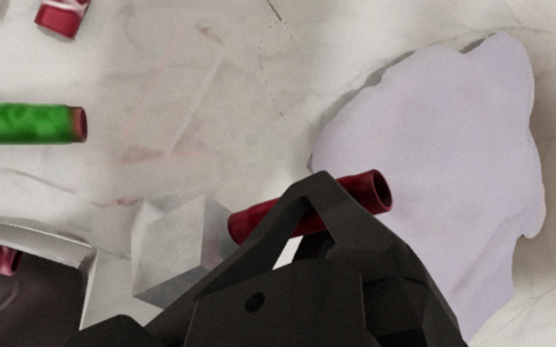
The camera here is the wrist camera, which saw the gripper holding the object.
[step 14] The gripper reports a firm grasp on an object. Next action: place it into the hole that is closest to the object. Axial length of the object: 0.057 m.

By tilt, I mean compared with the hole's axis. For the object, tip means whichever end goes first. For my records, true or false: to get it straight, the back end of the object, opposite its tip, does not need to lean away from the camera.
False
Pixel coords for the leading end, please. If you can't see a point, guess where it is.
(240, 230)
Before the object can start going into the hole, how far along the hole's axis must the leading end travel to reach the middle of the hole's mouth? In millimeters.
5.4 mm
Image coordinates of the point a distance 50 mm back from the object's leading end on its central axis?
(361, 196)
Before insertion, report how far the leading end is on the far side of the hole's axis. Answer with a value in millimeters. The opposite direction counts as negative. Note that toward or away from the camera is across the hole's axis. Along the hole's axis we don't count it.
2.1
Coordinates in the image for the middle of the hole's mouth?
(233, 252)
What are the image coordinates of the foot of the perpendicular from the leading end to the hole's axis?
(244, 247)
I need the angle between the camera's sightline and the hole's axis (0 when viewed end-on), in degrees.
55.1°
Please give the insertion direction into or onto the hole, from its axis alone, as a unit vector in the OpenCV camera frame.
[-0.80, 0.42, 0.43]
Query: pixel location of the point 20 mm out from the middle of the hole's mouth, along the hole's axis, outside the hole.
(276, 232)
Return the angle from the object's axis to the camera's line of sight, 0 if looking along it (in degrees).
51.2°
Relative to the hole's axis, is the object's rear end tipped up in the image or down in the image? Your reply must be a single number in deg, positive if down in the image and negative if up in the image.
8.0
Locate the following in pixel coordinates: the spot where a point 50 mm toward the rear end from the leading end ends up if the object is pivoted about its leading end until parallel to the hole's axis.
(358, 173)
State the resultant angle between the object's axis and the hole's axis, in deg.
10.0°
